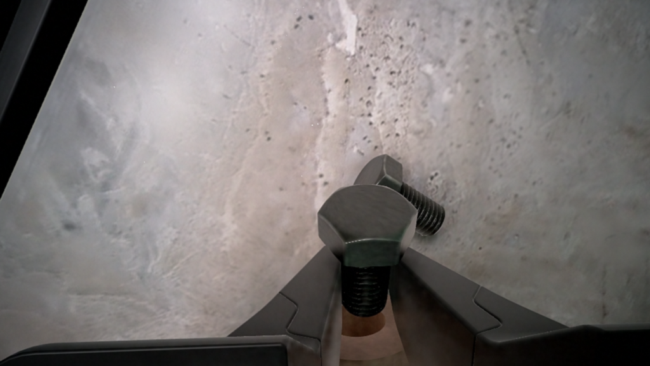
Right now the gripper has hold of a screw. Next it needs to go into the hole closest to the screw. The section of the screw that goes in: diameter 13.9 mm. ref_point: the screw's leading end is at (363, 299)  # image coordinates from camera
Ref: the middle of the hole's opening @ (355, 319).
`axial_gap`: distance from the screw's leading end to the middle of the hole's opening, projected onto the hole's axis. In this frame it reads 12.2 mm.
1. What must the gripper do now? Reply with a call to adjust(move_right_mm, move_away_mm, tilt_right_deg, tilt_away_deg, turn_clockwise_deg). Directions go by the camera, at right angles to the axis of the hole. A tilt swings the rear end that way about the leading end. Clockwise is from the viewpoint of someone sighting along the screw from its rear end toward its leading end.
adjust(-2.7, 10.0, -2, 23, 0)
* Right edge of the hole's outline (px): (385, 319)
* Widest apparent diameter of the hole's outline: 60 px
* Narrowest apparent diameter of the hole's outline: 33 px
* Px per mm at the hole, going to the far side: 1.7
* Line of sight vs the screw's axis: 38.8°
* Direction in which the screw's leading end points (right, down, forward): [0.02, 0.82, 0.57]
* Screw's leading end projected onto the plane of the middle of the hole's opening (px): (364, 337)
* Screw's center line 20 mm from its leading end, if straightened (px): (362, 233)
